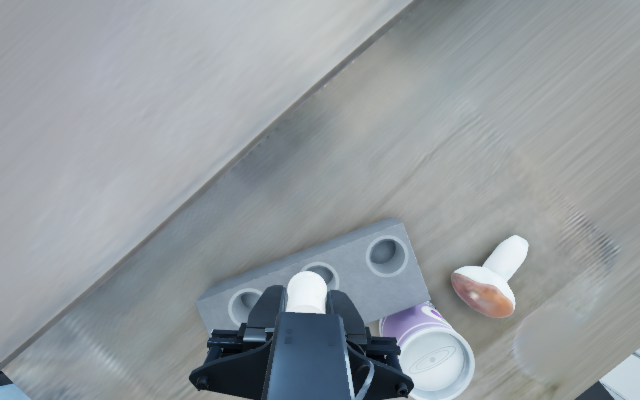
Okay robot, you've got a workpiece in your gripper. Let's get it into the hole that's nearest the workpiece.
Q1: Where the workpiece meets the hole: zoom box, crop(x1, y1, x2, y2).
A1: crop(260, 230, 360, 330)
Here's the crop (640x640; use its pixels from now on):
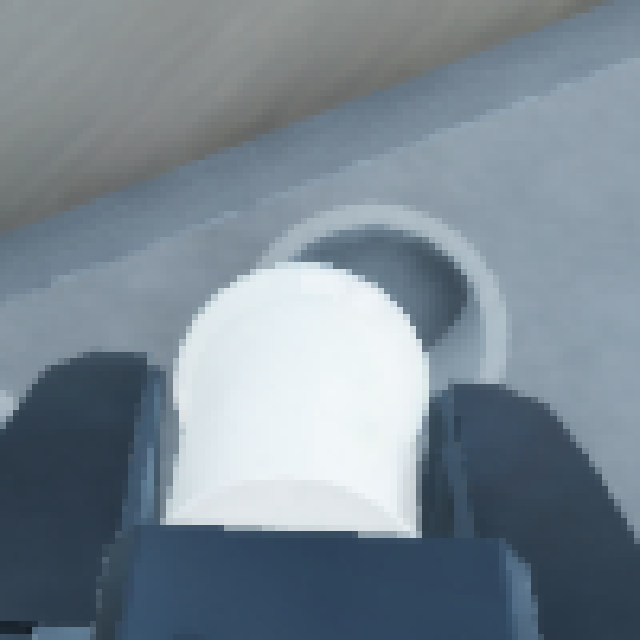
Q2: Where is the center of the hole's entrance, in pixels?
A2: x=371, y=337
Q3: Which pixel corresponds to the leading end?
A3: x=301, y=382
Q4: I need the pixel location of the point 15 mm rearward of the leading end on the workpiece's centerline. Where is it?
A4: x=297, y=445
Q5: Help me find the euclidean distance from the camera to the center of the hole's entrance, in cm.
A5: 25.5 cm
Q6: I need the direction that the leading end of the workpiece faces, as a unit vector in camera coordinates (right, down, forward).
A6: [-0.01, -0.15, 0.99]
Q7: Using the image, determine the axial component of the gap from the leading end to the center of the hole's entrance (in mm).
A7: 30.0
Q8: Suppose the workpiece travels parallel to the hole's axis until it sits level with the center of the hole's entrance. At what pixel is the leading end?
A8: x=309, y=294
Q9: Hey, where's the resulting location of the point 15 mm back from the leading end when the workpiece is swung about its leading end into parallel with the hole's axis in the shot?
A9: x=297, y=435
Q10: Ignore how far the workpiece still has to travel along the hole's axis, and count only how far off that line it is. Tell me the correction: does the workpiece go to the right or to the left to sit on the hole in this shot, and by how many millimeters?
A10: To the right, 8.6 millimeters
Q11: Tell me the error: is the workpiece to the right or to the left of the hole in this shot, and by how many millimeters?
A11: To the left, 8.6 millimeters
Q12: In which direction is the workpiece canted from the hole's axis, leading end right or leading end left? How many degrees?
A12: 0 degrees
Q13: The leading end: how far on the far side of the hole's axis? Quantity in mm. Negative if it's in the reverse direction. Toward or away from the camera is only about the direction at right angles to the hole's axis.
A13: -5.7
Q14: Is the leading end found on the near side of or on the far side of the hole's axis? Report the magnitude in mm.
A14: 5.7 mm to the near side
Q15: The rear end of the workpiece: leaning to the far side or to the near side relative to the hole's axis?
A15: far side
